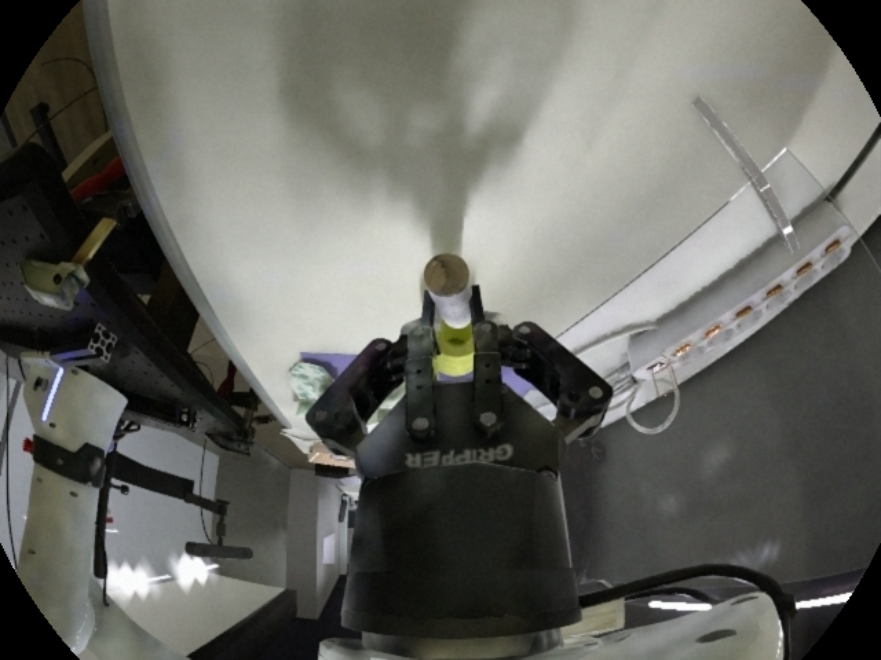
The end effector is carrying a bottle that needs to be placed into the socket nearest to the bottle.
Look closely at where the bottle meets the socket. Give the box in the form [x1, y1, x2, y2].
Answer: [330, 200, 520, 390]
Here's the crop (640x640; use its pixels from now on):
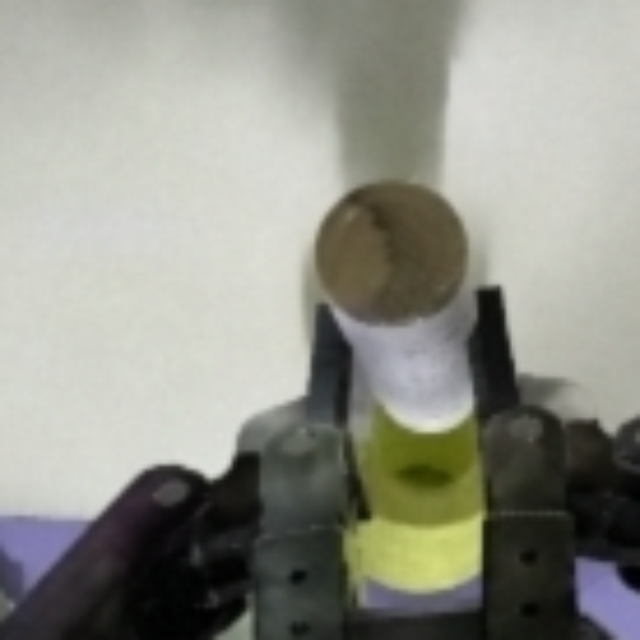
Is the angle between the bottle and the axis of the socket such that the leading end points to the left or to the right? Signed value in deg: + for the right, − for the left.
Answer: 5
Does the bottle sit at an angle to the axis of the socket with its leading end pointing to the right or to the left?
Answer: Right
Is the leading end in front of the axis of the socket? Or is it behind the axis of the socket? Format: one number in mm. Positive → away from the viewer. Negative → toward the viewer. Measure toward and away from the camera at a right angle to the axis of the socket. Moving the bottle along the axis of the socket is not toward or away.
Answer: 0
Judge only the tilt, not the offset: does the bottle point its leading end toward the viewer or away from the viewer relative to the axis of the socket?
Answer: Away
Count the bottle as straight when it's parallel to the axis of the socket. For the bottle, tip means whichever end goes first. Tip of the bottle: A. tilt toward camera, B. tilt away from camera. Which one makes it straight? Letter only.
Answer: A
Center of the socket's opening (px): [425, 442]
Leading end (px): [429, 387]
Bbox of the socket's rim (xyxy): [372, 398, 478, 489]
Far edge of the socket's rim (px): [428, 398]
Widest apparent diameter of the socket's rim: 106 px
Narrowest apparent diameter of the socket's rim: 90 px
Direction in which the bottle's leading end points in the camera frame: [0.13, 0.24, 0.96]
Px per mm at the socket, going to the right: 4.4
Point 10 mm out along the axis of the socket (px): [426, 419]
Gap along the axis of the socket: 23 mm
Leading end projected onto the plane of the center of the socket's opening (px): [426, 442]
